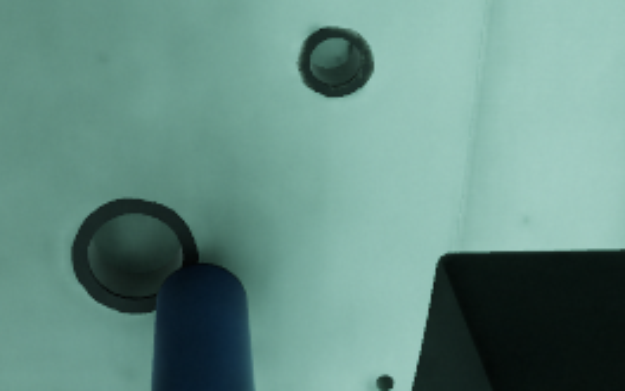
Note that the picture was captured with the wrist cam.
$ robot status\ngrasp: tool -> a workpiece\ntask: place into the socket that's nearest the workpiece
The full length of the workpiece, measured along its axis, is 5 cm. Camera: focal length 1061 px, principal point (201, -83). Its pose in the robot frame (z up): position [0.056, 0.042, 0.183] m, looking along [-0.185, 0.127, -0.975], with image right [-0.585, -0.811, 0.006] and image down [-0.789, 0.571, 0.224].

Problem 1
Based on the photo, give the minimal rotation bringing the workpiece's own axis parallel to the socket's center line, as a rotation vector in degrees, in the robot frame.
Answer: [-1, -1, 0]

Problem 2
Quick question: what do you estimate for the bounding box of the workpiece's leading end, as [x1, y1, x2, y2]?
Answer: [156, 261, 247, 344]

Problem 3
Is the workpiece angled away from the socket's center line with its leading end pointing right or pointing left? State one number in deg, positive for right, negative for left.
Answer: 0

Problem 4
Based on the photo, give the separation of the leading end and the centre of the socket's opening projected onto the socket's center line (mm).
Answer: 2.9 mm

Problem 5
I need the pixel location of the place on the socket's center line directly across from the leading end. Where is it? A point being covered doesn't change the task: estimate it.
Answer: (134, 266)

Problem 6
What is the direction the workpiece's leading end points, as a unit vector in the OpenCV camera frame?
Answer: [-0.01, -0.20, 0.98]

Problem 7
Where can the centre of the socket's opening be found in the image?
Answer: (135, 257)

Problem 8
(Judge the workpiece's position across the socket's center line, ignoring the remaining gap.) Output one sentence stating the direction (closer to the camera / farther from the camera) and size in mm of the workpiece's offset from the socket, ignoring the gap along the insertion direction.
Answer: The workpiece is 6.6 mm farther from the camera.

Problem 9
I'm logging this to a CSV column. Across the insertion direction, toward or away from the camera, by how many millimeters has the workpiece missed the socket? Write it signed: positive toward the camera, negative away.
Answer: -6.6

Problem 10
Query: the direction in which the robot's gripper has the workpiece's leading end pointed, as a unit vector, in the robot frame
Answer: [-0.02, 0.01, -1.00]

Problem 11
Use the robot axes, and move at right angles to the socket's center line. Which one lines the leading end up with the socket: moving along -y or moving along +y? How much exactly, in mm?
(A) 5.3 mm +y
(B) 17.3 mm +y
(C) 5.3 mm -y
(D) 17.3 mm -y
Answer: A

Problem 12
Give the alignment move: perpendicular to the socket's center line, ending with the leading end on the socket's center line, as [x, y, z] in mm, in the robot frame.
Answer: [12.6, 5.3, 0.0]

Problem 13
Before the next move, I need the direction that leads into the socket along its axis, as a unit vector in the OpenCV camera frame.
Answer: [-0.01, -0.22, 0.97]

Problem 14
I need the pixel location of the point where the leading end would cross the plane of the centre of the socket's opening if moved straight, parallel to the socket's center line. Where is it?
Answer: (201, 293)

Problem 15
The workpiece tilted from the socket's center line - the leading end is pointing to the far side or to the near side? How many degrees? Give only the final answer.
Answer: far side, 1°

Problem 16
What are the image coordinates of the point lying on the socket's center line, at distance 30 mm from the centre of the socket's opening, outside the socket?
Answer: (124, 366)

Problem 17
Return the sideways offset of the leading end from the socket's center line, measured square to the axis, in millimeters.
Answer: 13.7 mm
